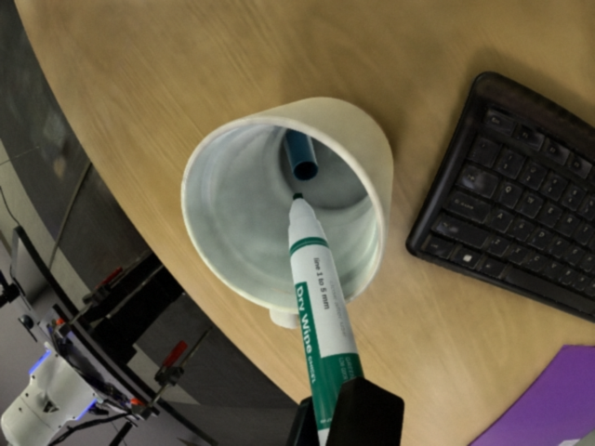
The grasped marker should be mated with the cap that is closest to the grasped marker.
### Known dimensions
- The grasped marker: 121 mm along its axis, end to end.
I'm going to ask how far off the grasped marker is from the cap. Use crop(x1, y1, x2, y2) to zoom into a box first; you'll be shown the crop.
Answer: crop(250, 140, 360, 250)
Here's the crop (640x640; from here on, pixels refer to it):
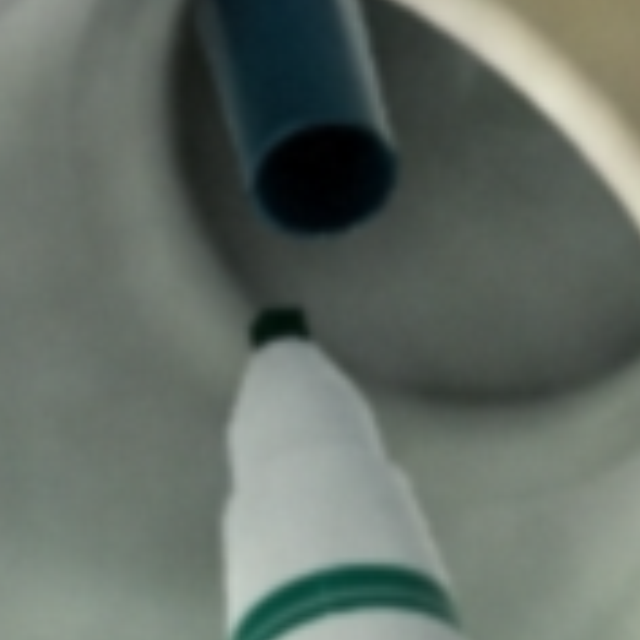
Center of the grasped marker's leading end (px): (282, 311)
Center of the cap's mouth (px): (323, 179)
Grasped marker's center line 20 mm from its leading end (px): (318, 471)
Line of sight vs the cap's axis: 38°
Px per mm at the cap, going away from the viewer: 8.3
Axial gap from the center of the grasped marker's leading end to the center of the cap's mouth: 13.6 mm
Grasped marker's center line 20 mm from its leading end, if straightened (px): (317, 471)
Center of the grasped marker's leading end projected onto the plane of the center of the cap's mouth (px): (261, 219)

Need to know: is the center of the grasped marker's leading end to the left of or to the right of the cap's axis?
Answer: Left

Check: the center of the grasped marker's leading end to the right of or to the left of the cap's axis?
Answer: Left

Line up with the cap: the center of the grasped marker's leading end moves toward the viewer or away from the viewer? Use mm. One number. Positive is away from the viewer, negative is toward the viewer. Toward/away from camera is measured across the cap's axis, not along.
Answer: -3.0

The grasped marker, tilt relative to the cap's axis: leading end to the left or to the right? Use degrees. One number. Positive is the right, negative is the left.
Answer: 0
